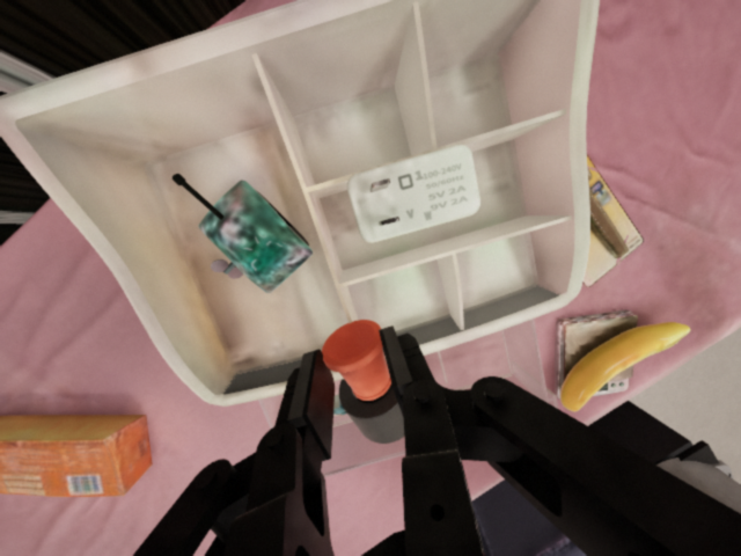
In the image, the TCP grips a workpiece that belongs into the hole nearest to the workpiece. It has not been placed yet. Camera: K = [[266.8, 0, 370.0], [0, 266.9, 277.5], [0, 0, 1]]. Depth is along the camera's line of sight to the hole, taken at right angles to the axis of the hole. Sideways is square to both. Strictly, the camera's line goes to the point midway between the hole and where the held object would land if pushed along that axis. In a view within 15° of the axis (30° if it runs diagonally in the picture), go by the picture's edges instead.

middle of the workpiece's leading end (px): [372, 382]
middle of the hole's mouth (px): [372, 381]
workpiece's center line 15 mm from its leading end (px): [362, 362]
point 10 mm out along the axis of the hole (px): [366, 371]
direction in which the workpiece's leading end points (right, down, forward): [0.34, 0.83, 0.43]
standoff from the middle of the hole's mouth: 19.6 mm
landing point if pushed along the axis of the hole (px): [384, 403]
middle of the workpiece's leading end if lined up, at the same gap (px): [360, 361]
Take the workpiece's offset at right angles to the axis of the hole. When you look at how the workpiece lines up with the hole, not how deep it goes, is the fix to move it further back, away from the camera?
Yes
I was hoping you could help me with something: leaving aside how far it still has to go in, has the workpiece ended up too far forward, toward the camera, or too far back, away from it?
forward
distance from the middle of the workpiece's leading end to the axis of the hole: 16.9 mm
